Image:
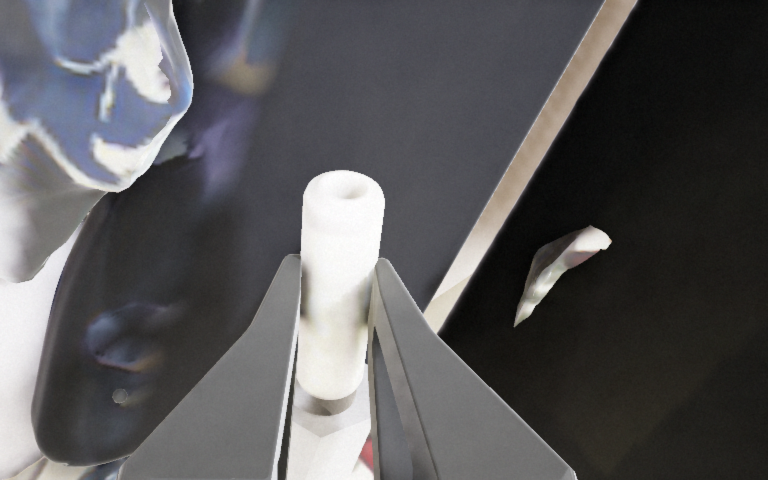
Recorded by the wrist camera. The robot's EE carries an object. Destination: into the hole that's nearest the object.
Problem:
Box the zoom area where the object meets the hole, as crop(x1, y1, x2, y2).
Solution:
crop(230, 210, 500, 480)
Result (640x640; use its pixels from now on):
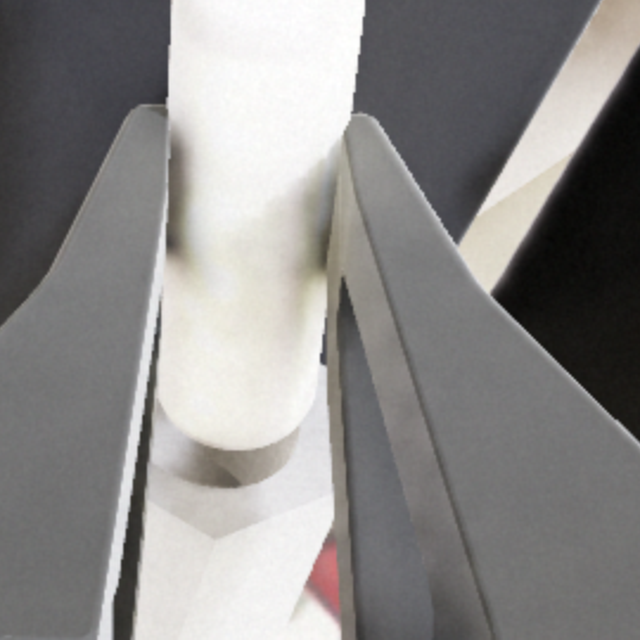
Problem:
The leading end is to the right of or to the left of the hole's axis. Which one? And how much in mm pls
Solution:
Right, 1.7 mm
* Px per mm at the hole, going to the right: 9.7
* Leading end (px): (234, 401)
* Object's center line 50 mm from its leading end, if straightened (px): (369, 34)
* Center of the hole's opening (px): (212, 413)
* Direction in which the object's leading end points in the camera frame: [-0.10, 0.76, 0.64]
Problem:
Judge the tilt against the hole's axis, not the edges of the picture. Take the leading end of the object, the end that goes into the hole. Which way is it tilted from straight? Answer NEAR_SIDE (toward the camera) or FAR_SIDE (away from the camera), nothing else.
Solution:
FAR_SIDE
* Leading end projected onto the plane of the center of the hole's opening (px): (228, 416)
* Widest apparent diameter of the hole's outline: 181 px
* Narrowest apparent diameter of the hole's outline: 139 px
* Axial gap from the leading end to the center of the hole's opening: 2.5 mm
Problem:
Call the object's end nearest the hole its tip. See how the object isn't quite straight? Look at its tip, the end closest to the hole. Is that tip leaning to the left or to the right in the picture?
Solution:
Right
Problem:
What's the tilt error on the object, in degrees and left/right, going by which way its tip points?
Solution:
9.9° right
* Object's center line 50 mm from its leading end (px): (267, 19)
